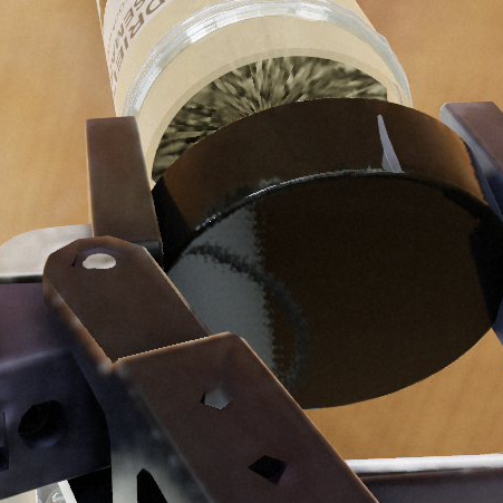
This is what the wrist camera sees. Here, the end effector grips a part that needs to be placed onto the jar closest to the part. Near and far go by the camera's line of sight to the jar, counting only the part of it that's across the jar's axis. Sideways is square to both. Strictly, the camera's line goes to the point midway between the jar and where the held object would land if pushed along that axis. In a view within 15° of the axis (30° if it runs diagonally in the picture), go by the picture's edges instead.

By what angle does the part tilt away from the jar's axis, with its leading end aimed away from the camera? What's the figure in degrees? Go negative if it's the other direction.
-14

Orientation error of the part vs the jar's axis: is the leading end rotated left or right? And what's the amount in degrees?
5 deg right

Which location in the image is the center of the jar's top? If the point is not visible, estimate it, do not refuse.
(285, 177)

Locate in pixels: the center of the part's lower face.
(309, 225)

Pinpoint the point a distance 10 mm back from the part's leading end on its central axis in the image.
(327, 287)

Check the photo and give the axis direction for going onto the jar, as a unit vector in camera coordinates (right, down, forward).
[-0.05, -0.40, 0.91]

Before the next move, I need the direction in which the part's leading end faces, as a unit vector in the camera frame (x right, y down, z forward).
[-0.06, -0.62, 0.79]

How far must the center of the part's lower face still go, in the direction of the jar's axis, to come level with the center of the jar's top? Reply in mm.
11.8 mm

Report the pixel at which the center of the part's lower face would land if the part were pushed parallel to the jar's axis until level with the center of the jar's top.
(290, 177)
